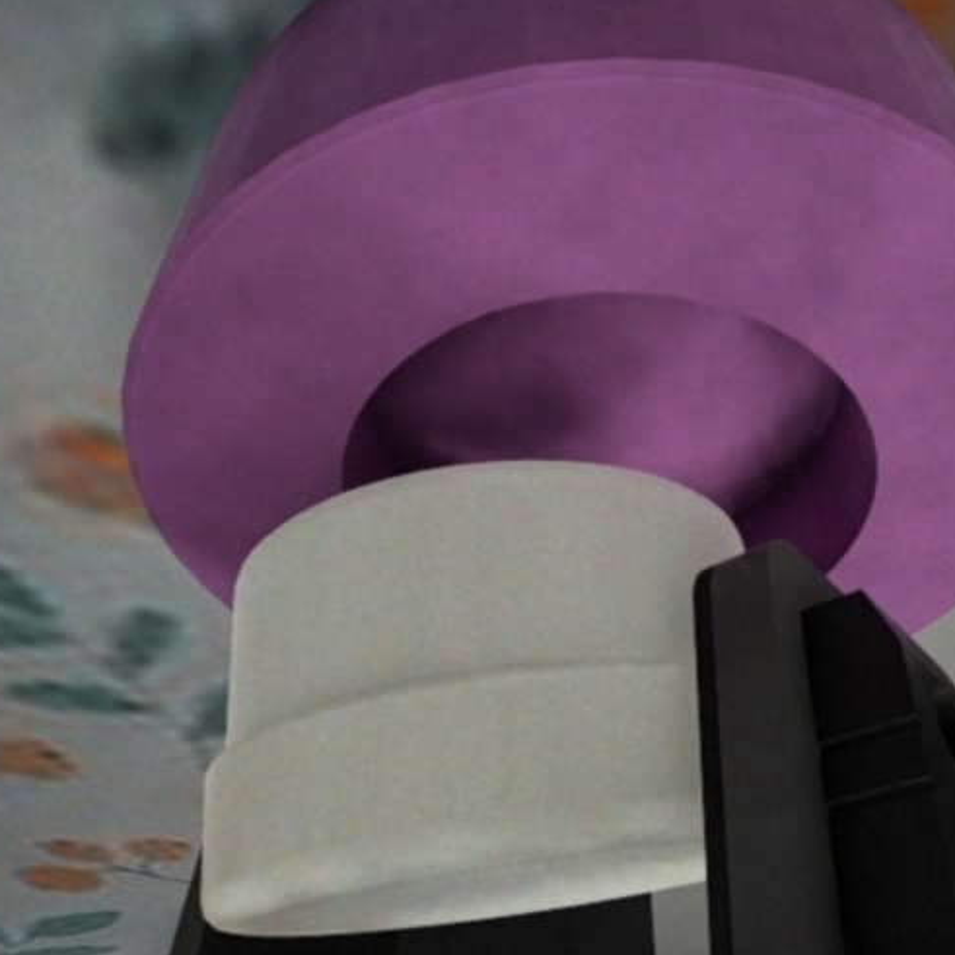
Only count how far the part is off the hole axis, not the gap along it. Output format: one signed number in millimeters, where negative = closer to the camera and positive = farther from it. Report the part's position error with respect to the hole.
-0.7
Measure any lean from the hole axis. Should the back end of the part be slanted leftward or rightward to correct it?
It should be slanted leftward.
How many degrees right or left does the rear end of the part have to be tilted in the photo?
6° left.
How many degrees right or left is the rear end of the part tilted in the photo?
6° right.
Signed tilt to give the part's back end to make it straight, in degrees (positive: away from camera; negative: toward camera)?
-13°
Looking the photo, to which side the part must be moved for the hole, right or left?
Right
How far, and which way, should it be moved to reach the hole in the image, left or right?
12.1 mm right
